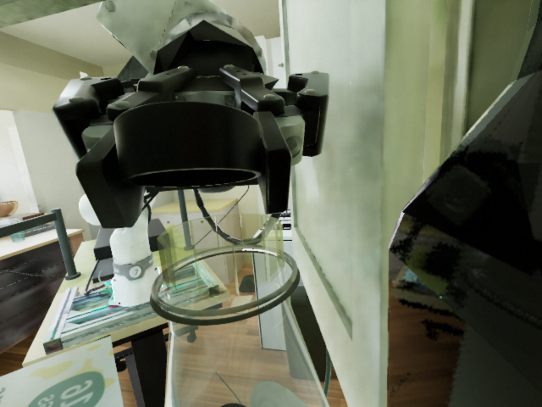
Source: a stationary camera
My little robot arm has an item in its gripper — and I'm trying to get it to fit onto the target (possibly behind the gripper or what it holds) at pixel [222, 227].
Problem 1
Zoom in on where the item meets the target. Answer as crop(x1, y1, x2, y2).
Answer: crop(90, 90, 340, 340)
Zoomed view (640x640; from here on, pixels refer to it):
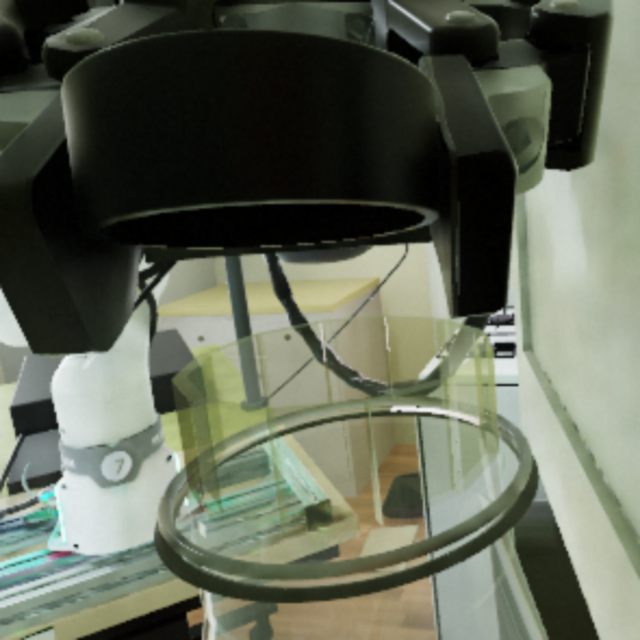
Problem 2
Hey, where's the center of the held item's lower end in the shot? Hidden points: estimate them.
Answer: [273, 231]
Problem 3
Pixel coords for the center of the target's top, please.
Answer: [338, 351]
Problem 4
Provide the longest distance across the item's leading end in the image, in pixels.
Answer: 362 px
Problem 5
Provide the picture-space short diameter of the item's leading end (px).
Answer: 42 px
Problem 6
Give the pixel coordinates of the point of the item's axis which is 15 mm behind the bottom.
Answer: [264, 101]
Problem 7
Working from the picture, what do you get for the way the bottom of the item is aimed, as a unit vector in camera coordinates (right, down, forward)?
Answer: [0.07, 1.00, -0.01]
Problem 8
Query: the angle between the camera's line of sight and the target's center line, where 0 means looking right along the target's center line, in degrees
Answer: 74 degrees
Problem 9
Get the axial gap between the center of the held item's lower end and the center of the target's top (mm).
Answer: 12.8 mm
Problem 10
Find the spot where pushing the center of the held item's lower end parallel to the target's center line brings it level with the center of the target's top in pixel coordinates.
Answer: [288, 339]
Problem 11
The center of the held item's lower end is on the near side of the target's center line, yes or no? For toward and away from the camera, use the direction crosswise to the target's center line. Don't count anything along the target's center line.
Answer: no
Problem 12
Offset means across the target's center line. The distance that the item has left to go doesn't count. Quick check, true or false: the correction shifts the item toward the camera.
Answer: True
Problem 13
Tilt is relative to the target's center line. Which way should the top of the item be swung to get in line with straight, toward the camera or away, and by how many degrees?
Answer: Toward the camera, 12°
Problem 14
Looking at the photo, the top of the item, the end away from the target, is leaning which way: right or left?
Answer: right
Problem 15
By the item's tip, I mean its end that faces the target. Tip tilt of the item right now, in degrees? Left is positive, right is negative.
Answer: +4°
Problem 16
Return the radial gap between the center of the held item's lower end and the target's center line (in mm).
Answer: 9.9 mm
